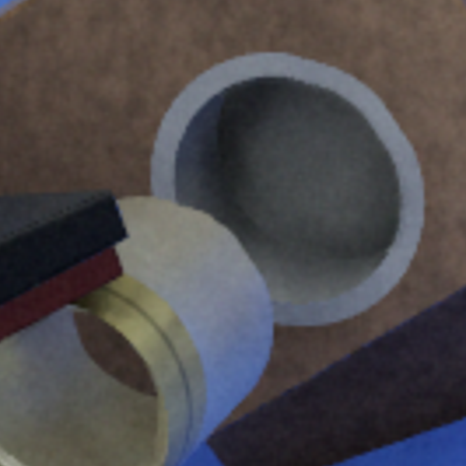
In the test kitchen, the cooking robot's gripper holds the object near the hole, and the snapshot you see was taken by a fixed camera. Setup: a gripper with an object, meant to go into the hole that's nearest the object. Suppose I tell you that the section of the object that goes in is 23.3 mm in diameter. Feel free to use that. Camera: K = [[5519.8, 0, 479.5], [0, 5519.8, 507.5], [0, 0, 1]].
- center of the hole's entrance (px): (286, 190)
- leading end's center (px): (159, 310)
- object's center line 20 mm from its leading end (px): (87, 380)
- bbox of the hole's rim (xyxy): [174, 75, 400, 303]
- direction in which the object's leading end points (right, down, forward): [0.28, -0.36, 0.89]
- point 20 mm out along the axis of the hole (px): (223, 254)
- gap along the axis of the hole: 32.1 mm
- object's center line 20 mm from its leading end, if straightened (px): (88, 382)
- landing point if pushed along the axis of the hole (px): (264, 205)
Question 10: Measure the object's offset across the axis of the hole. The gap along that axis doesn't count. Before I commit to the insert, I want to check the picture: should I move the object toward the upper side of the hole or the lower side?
Move it toward the upper side in the picture.
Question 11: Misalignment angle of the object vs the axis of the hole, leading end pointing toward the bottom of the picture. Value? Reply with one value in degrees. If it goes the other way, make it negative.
0
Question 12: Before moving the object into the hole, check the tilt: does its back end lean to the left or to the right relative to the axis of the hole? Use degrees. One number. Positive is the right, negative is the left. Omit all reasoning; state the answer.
0
